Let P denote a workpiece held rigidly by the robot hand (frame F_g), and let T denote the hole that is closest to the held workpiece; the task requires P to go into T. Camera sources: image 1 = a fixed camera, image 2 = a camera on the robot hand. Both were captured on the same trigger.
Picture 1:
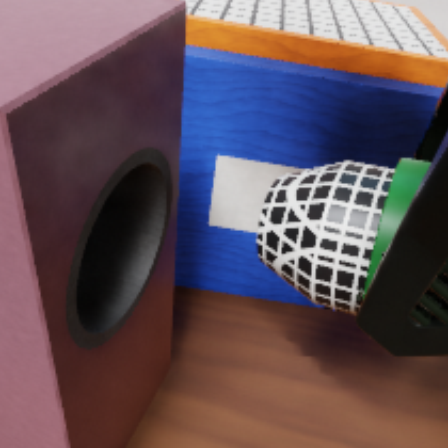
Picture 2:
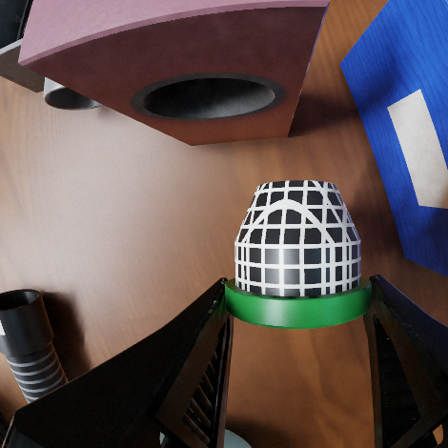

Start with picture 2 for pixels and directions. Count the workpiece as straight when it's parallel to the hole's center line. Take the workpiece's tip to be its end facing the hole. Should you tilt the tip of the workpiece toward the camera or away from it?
toward
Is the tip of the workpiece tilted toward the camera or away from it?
away
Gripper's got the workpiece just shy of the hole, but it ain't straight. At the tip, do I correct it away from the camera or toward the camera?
Toward
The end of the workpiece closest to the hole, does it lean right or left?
It leans right.
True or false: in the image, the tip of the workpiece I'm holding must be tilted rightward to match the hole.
False
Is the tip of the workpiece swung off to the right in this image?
Yes.
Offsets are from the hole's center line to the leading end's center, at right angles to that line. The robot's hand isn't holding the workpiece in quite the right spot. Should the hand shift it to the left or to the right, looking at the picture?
It should shift it to the left.
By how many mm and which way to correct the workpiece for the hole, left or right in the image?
26.5 mm left
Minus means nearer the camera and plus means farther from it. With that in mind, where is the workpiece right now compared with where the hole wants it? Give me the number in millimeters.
-3.5 mm
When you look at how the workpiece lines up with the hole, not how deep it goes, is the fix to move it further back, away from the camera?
Yes
